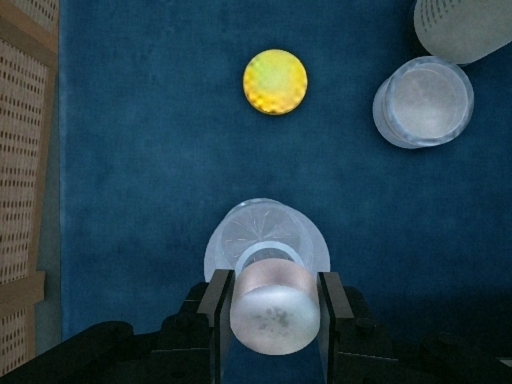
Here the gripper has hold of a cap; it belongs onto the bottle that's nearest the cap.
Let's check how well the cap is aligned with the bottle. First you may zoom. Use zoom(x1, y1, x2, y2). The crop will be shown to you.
zoom(200, 170, 350, 320)
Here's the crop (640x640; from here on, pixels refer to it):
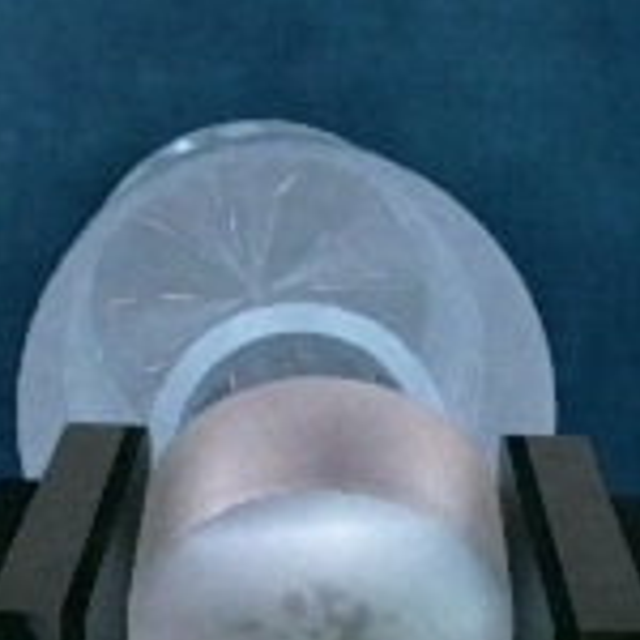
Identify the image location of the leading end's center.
[321, 526]
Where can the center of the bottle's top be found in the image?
[298, 456]
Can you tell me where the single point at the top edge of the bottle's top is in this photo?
[298, 300]
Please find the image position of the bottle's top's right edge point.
[453, 455]
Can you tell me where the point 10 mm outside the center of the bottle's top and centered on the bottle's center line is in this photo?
[303, 477]
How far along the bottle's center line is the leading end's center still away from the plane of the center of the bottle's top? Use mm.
Hard to tell from nearly end-on: roughly 25 to 45 mm. A look from the side would settle it.
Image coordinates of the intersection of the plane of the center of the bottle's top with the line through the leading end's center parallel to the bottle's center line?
[301, 450]
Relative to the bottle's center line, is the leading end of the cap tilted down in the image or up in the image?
Up
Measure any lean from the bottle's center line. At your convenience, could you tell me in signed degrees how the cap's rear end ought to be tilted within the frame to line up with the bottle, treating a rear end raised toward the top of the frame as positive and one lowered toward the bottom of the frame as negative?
+25°
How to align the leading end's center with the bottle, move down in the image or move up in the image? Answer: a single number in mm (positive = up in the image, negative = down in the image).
-0.6
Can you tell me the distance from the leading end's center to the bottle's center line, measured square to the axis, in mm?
0.6 mm
